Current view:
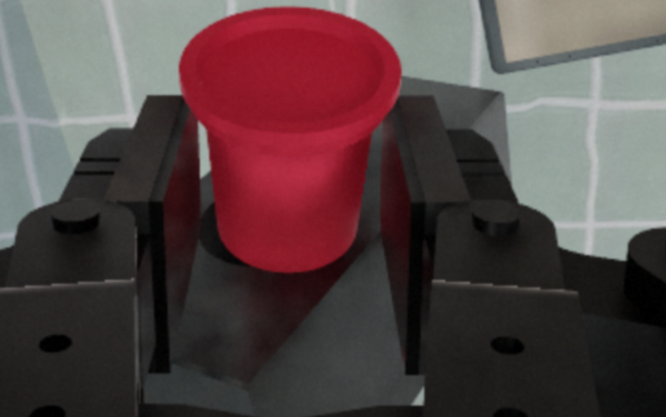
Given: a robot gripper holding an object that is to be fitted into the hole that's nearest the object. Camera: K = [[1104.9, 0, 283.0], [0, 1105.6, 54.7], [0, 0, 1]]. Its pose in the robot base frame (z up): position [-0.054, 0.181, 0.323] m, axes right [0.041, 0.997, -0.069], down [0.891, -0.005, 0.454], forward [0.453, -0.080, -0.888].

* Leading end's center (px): (287, 232)
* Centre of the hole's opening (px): (273, 218)
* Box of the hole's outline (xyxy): [197, 175, 349, 266]
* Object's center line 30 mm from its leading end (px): (290, 66)
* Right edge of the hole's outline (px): (348, 203)
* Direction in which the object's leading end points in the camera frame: [-0.01, 0.83, 0.56]
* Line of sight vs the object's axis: 47 deg
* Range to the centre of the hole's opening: 17.4 cm
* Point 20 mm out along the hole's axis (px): (251, 107)
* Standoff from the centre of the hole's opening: 2.0 mm
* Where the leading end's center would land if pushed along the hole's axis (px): (289, 242)
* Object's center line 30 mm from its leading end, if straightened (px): (253, 54)
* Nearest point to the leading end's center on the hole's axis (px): (271, 207)

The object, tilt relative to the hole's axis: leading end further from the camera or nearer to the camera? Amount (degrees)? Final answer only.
Further, 9 deg

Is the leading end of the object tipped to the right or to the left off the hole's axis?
Left

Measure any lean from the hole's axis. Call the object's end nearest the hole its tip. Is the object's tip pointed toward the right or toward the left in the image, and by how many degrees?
Toward the left, 9°

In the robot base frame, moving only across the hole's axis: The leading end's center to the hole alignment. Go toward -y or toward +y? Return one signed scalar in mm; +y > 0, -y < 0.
-2.9

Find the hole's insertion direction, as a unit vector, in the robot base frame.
[0.99, 0.12, 0.00]

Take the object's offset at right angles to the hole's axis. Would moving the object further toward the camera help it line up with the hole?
No

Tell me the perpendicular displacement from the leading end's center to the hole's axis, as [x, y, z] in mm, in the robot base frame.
[0.3, -2.9, -6.7]

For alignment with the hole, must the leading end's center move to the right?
No

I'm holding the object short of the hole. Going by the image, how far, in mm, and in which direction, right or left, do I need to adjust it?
1.7 mm, left
